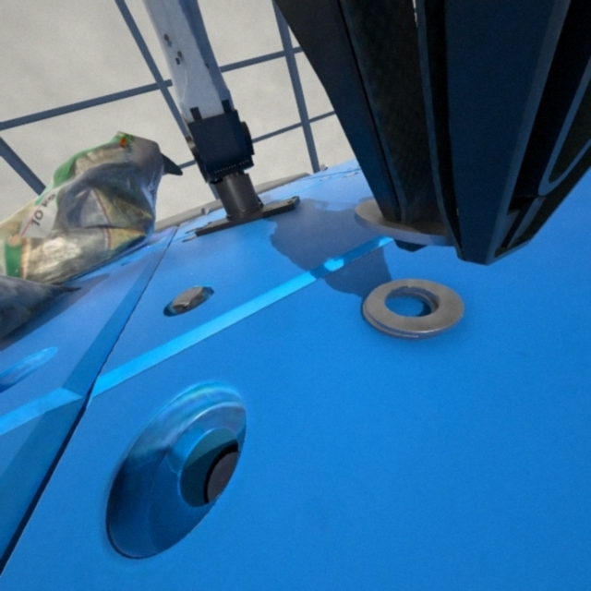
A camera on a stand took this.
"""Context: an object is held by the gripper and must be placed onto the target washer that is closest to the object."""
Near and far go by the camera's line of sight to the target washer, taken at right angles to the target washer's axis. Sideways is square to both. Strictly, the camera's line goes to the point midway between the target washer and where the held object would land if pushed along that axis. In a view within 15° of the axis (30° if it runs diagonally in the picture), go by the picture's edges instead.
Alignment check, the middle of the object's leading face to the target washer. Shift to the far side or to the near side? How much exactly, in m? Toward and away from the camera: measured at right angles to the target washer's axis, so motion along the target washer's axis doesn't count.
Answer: 0.0075 m to the far side
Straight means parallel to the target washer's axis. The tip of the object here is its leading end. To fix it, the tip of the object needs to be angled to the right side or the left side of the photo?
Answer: It needs to be angled to the right side.
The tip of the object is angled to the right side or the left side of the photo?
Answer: It is angled to the left side.
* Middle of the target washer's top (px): (410, 300)
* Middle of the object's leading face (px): (414, 222)
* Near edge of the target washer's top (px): (408, 330)
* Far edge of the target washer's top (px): (411, 277)
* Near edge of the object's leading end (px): (415, 244)
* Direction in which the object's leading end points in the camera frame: [-0.01, 0.79, 0.61]
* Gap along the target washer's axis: 0.0307 m
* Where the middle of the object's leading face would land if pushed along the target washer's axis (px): (410, 314)
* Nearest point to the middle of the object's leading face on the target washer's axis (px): (414, 213)
